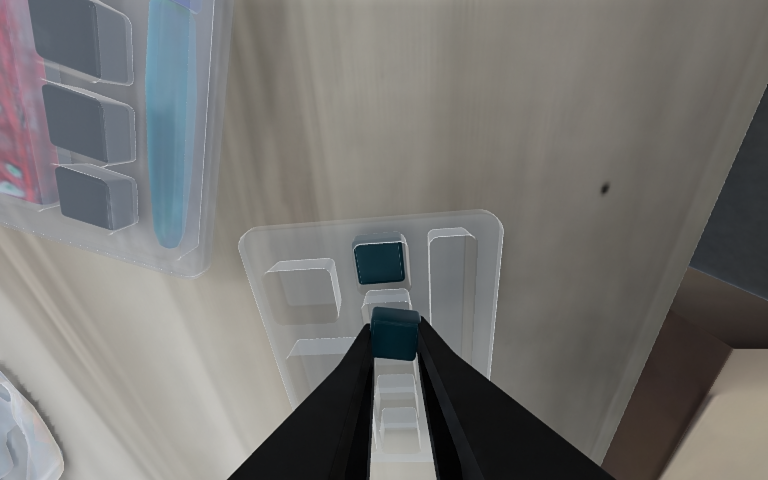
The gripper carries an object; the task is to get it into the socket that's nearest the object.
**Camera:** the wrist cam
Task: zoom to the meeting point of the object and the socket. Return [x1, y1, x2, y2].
[310, 250, 440, 380]
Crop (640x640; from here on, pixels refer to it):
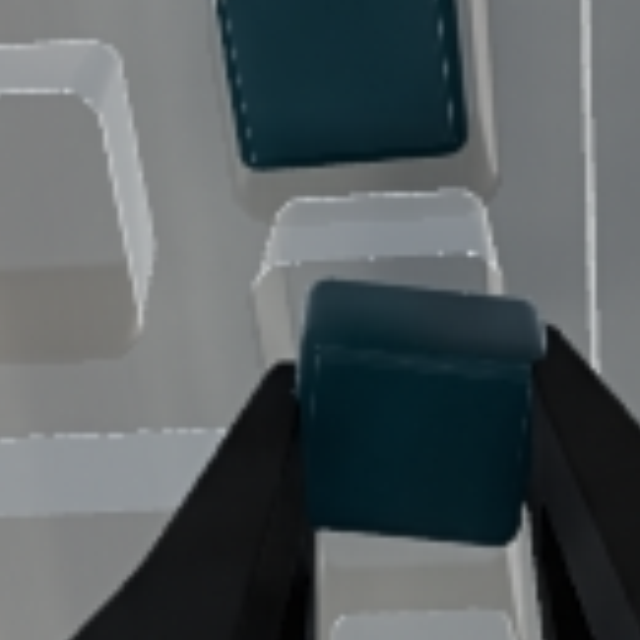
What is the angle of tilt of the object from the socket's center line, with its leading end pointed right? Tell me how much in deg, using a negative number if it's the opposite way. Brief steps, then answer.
Leading end at (413, 373)
10 mm back along its center line: (413, 453)
If it were straight, that would be at (413, 457)
The difference has a component of 0.1 px left
At about 12.21 px/mm, that's 0.1 / 12.21 = 0.0 mm
Its tail end leans asin(0.0 / 10) = 0° that way
=> 0
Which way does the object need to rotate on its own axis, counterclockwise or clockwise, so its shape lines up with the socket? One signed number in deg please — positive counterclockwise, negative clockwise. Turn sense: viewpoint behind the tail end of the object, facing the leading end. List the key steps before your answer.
Across its leading end, its midline runs from (300, 361) to (525, 384)
Matched to the socket, that would run from (301, 378) to (526, 367)
So it's rolled about 11° clockwise
=> 11
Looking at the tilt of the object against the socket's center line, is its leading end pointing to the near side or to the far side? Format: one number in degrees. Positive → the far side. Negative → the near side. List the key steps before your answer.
Leading end at (413, 373)
10 mm back along its center line: (413, 453)
If it were straight, that would be at (413, 457)
The difference has a component of 4.0 px to the near side
At about 9.42 px/mm, that's 4.0 / 9.42 = 0.4 mm
Its tail end leans asin(0.4 / 10) = 2° that way, so its leading end points to the far side
=> 2
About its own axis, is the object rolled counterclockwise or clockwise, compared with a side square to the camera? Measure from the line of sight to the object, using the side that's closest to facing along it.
Clockwise
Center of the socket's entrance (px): (384, 367)
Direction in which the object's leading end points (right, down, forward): [0.03, -0.34, 0.94]
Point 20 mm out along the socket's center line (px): (380, 551)
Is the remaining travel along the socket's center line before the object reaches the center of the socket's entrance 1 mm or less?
Yes
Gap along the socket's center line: 0.7 mm
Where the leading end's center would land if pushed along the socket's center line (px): (413, 368)
